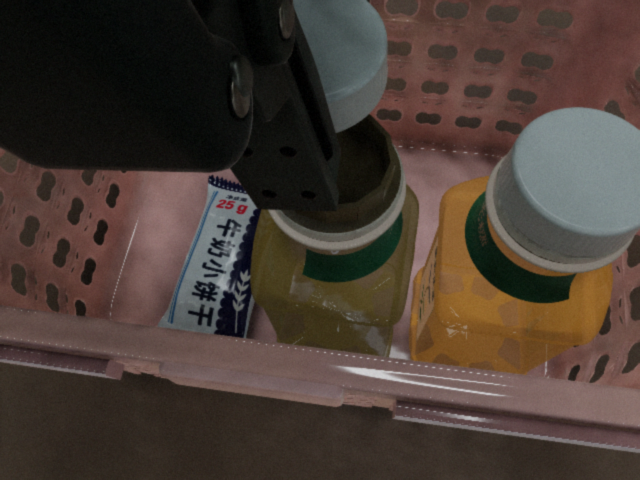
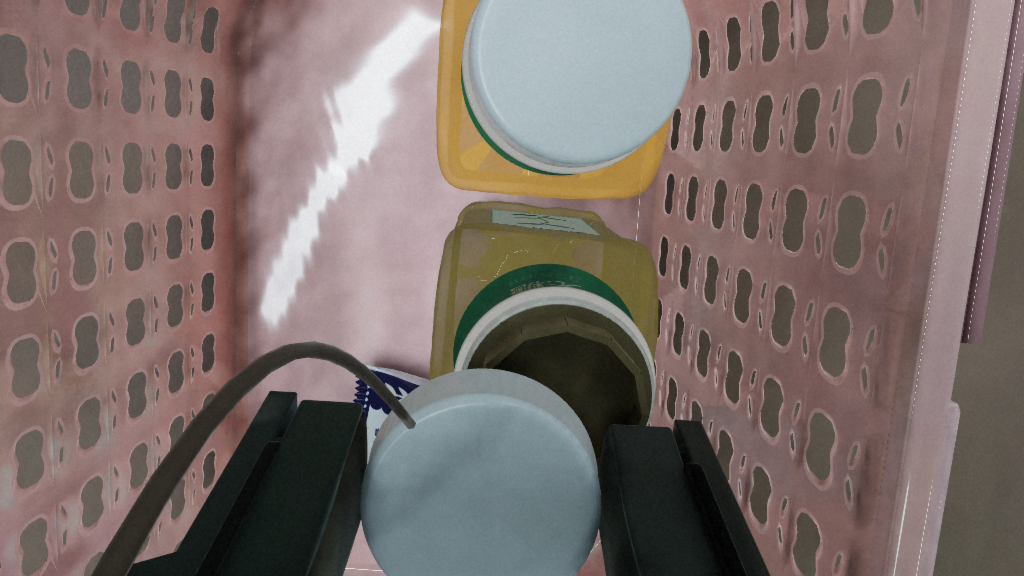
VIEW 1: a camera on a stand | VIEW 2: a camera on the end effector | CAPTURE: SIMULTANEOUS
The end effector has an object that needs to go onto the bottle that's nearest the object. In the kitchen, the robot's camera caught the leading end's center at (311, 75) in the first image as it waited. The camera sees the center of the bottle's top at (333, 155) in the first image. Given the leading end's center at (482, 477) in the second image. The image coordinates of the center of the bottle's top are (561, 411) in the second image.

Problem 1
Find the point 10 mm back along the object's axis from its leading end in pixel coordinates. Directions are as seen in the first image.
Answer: (308, 46)
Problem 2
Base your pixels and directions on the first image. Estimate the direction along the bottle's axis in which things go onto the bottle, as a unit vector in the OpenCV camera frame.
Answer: [0.04, 0.40, 0.92]
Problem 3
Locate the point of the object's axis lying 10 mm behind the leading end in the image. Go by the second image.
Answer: (481, 504)
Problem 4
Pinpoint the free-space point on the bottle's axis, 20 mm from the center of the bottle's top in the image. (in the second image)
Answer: (571, 452)
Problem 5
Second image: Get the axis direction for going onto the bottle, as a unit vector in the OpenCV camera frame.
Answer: [-0.02, -0.18, 0.98]
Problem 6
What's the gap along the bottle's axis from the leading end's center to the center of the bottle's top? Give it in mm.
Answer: 14.5 mm
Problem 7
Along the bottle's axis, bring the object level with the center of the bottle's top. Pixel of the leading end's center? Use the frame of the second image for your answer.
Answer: (483, 445)
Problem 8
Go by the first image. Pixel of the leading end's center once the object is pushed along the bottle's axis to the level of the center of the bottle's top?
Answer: (313, 109)
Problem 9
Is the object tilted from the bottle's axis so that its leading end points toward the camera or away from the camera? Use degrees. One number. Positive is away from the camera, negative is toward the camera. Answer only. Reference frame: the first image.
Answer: -1.0
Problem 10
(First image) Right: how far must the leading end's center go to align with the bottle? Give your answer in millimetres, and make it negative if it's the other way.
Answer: 4.6
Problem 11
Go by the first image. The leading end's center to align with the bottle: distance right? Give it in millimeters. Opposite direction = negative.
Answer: 4.6
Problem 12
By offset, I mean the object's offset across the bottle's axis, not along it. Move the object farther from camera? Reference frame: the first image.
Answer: No
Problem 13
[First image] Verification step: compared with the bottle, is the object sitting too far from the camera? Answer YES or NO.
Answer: YES
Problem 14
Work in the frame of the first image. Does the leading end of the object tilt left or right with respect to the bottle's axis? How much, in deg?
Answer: right, 0.8°
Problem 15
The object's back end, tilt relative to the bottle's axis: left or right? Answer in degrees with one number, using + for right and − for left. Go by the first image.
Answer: -0.8
